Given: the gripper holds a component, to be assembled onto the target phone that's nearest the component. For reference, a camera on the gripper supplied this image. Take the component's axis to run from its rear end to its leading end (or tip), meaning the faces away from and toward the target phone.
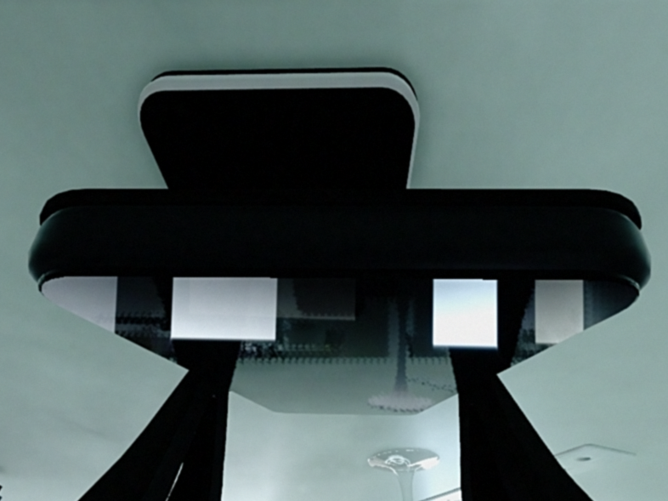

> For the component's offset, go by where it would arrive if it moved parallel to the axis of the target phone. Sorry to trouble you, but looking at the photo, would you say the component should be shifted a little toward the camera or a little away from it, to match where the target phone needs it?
away
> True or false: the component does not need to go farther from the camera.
False
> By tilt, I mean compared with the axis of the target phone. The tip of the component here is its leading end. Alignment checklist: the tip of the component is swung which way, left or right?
left
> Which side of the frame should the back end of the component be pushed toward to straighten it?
Left
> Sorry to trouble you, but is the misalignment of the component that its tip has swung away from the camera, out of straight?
No
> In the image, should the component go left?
Yes
